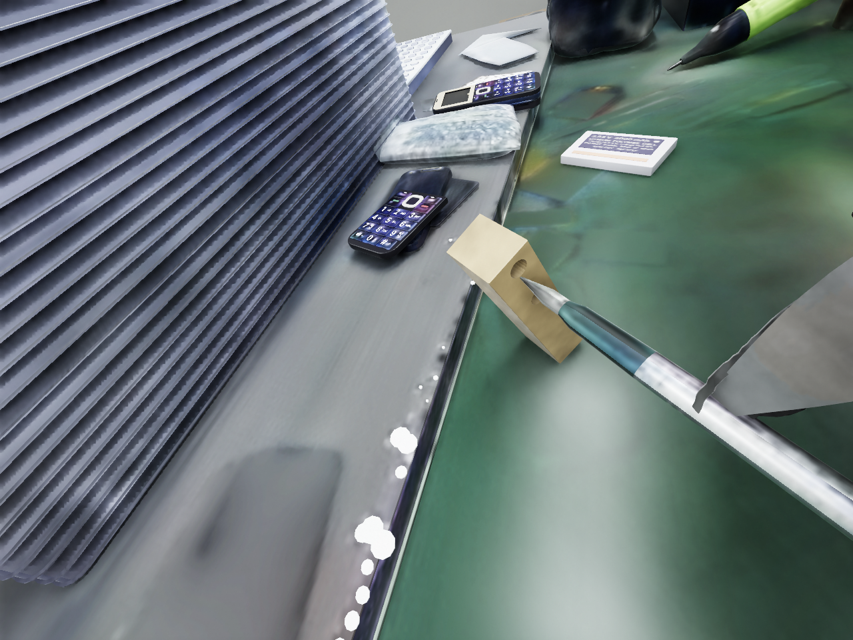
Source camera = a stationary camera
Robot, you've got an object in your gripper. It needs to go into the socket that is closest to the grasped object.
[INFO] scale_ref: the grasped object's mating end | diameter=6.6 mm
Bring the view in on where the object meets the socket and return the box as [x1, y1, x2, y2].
[470, 230, 570, 330]
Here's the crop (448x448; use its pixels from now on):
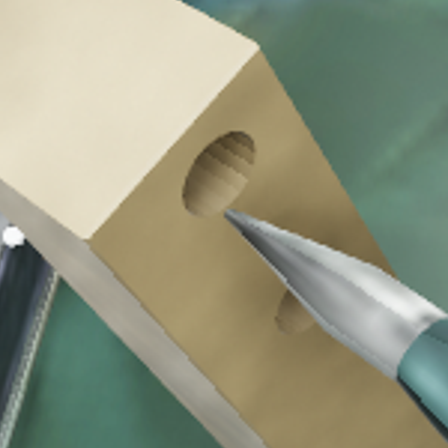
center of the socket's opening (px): (219, 174)
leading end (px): (228, 212)
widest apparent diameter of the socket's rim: 99 px
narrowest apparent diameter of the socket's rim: 56 px
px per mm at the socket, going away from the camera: 6.6
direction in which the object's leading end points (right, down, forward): [-0.56, -0.58, 0.60]
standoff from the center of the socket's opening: 2 mm
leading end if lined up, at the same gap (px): (234, 184)
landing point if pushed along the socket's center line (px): (213, 202)

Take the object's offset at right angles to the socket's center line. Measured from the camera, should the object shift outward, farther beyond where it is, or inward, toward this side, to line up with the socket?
Inward

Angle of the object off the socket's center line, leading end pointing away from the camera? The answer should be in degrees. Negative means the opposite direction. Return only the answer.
-5

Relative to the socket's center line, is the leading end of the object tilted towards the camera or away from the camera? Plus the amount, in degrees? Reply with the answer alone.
towards, 5°
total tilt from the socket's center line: 5°
